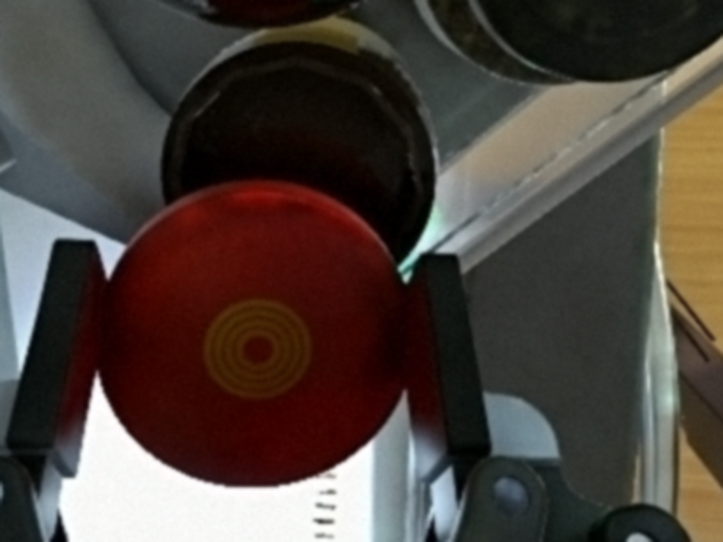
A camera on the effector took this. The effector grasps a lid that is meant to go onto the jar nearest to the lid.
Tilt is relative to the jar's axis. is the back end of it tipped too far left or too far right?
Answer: right

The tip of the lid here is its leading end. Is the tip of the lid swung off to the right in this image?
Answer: No.

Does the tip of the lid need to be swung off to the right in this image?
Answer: Yes.

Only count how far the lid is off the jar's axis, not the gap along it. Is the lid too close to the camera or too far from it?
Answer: Too far

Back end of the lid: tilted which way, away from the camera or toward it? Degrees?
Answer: Toward the camera, 7°

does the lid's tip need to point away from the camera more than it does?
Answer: no

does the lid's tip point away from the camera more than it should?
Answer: yes
